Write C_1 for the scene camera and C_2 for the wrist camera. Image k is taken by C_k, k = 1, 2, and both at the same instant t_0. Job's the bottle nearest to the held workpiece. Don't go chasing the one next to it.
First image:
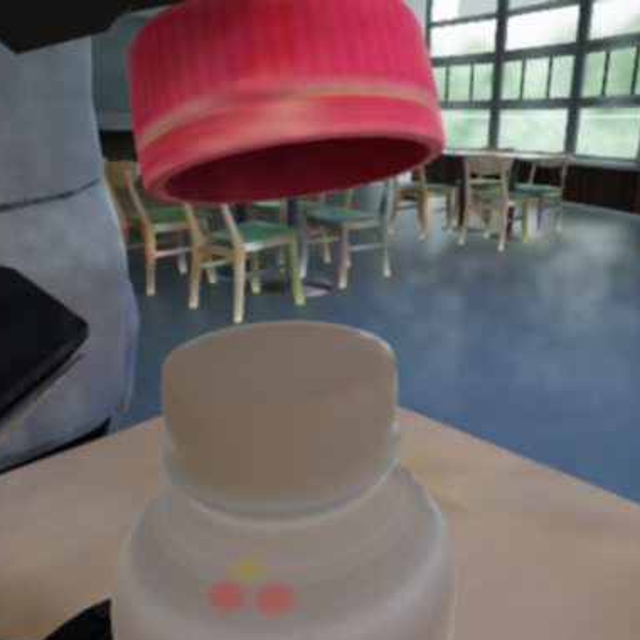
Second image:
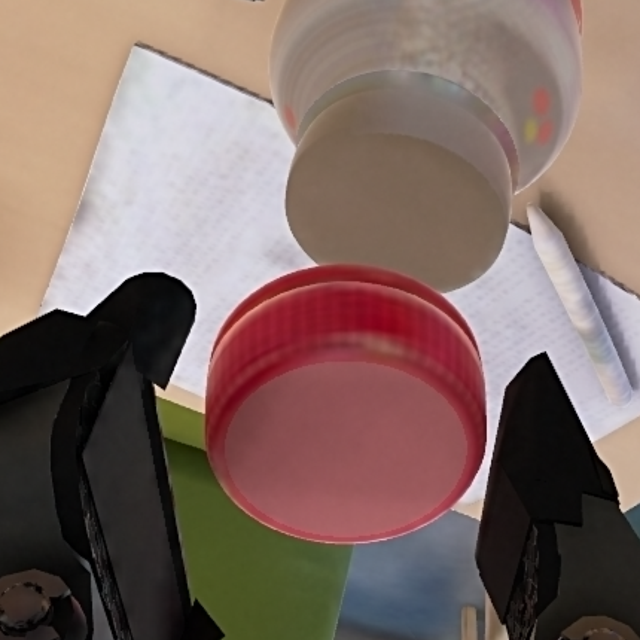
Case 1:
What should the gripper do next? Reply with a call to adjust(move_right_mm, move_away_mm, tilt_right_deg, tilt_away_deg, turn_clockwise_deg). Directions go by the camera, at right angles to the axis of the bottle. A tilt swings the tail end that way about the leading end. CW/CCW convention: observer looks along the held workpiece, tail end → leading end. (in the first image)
adjust(-3.8, 5.2, 8, -15, 0)
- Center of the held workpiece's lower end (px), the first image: (300, 174)
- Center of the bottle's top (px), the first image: (282, 355)
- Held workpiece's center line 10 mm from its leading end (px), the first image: (287, 102)
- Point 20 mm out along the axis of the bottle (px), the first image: (276, 234)
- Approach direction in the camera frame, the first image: [-0.02, 0.94, 0.34]
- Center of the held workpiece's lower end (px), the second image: (345, 377)
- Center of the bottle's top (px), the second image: (394, 222)
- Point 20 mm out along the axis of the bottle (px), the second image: (375, 310)
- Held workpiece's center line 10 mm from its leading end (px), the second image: (345, 420)
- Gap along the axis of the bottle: 29.2 mm
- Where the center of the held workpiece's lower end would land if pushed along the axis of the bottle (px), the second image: (375, 243)
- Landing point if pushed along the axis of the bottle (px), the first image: (306, 366)

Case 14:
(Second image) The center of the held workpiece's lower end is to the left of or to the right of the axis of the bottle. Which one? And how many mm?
2.2 mm left

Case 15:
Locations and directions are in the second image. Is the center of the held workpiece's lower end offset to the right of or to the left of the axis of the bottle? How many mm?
2.2 mm left
